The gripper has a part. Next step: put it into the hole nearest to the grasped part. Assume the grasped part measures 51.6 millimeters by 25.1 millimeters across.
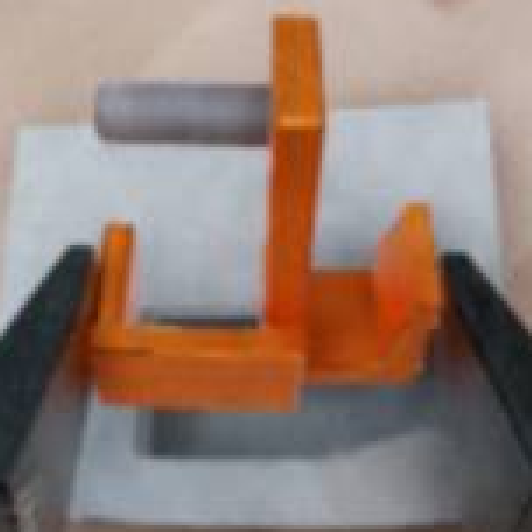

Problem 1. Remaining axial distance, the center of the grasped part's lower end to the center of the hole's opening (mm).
Unclear when looking along the axis: about 3 to 20 mm. A look from the side would settle it.

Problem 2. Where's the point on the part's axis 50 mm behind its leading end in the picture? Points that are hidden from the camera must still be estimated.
(271, 141)

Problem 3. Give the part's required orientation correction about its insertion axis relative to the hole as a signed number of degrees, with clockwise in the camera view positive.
2°

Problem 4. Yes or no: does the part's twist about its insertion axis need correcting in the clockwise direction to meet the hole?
Yes

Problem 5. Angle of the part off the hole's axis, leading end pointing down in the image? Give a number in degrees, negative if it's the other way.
22

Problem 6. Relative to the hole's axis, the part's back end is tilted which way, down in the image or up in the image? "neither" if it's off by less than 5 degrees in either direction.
up

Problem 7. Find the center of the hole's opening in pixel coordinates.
(286, 380)

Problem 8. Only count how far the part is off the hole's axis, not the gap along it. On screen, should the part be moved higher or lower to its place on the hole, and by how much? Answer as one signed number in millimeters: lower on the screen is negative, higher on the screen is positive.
-4.6 mm

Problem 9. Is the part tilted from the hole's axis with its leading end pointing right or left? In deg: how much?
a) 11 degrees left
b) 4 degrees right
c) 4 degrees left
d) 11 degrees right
a

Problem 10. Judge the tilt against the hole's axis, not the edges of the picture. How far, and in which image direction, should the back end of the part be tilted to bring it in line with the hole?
11° to the left

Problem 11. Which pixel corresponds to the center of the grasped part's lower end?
(261, 346)

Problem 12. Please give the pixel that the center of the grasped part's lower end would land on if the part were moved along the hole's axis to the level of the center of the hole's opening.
(271, 355)
